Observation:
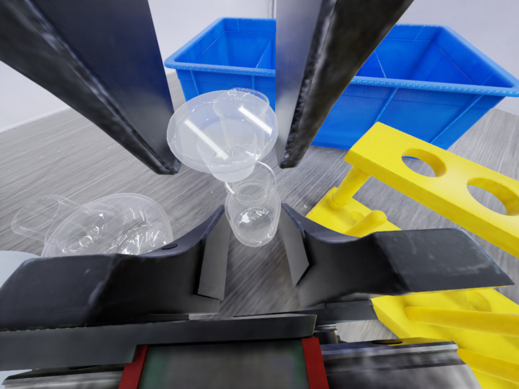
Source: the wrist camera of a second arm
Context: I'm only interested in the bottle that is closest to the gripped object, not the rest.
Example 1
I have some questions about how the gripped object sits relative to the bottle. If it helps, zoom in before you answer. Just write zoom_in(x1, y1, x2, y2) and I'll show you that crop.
zoom_in(110, 80, 310, 280)
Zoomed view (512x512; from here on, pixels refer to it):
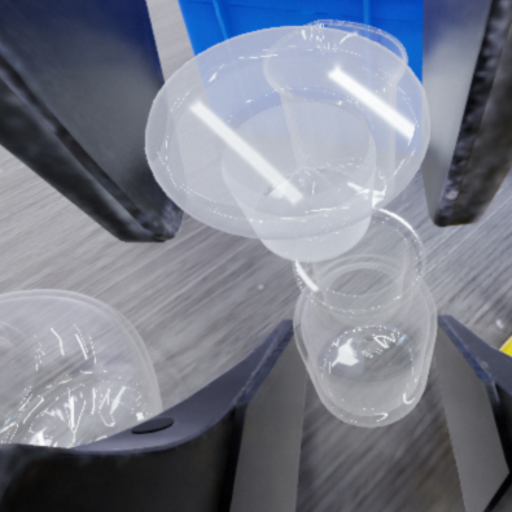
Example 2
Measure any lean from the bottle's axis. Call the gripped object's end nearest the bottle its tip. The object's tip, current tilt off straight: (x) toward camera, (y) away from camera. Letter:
y
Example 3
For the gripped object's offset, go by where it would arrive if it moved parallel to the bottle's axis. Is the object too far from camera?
No
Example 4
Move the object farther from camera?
Yes
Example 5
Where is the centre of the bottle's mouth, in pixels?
[358, 253]
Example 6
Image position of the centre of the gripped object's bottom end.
[312, 212]
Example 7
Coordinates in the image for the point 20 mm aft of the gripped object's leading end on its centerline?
[291, 122]
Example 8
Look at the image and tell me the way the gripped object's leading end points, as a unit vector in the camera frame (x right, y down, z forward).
[0.00, 0.46, 0.89]
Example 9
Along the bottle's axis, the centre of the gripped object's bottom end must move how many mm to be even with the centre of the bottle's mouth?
25.7 mm
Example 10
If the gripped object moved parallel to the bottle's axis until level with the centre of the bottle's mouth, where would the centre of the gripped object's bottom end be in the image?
[330, 288]
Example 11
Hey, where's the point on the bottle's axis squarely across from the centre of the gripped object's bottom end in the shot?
[350, 173]
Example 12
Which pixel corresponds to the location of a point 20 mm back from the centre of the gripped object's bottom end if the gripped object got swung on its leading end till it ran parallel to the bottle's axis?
[291, 114]
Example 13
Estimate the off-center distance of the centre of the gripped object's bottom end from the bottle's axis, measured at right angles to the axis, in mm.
12.0 mm
